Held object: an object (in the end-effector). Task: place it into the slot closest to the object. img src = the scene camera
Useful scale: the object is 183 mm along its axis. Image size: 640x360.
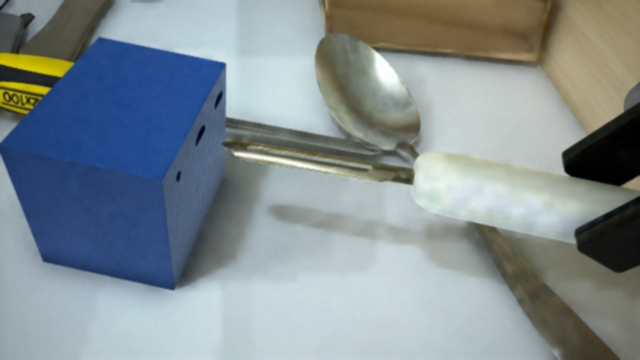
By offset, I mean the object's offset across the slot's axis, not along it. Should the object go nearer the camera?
Yes
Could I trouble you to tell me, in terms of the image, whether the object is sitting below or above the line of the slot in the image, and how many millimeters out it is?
Below, 2 mm
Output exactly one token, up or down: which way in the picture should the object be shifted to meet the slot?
up
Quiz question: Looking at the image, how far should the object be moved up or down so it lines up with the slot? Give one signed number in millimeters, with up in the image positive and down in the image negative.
+2 mm
